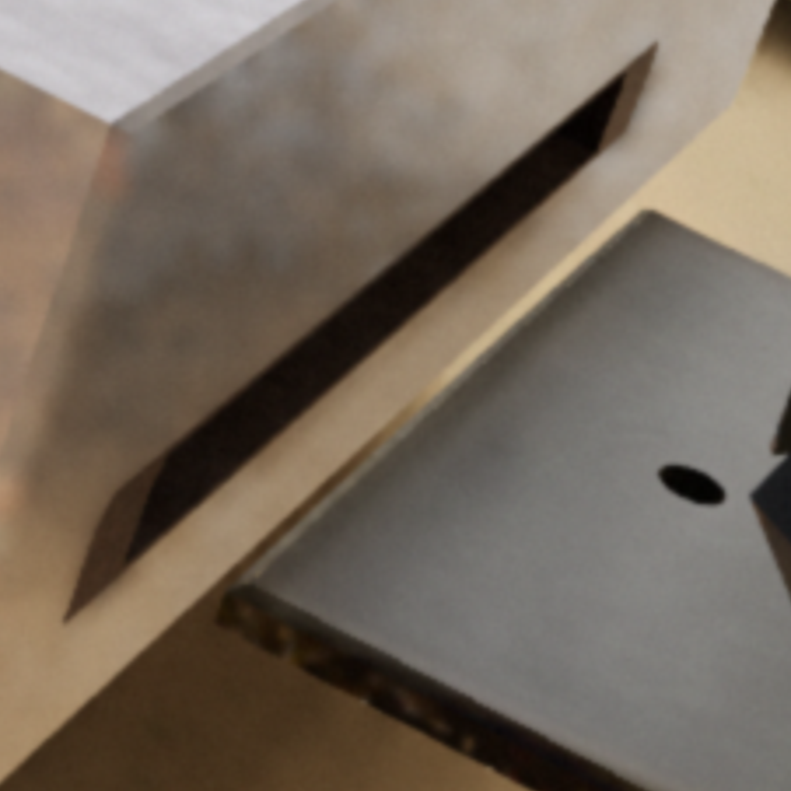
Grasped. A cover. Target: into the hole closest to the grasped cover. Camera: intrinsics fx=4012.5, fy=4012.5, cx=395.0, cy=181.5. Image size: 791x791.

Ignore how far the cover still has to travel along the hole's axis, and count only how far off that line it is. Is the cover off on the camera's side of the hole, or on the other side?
the other side
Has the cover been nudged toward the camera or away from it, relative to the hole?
Away from it
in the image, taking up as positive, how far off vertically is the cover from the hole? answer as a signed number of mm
-3.8 mm
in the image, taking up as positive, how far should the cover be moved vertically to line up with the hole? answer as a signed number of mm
+3.8 mm
